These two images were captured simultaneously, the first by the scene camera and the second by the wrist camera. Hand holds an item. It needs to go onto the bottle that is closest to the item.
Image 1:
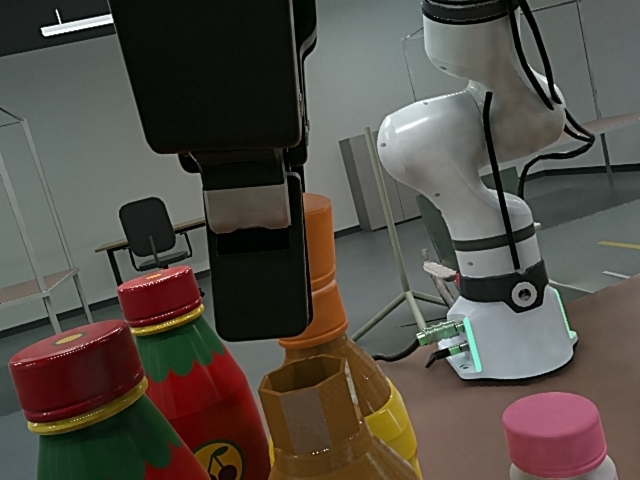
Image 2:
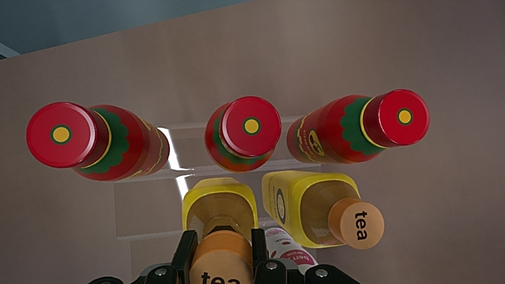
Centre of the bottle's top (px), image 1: [302, 373]
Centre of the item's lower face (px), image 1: [277, 279]
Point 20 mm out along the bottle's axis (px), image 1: [283, 304]
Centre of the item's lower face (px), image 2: [224, 257]
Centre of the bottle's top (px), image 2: [222, 243]
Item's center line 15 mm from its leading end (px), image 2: [222, 274]
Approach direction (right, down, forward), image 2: [-0.13, 0.07, 0.99]
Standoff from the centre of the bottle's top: 26.9 mm
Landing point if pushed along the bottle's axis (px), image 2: [223, 243]
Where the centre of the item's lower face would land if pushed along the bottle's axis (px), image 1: [303, 373]

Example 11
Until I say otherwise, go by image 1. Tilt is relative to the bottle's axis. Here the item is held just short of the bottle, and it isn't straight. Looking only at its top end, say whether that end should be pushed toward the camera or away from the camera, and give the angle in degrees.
Away from the camera, 9°

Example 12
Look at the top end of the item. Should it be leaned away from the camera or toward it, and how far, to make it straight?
Away from the camera, 9 degrees

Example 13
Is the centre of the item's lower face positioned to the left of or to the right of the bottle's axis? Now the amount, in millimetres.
0.2 mm right

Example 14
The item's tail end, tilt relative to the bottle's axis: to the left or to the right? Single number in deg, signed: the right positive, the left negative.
11

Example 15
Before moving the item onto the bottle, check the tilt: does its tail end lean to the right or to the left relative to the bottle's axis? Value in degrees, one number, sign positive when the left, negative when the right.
-11
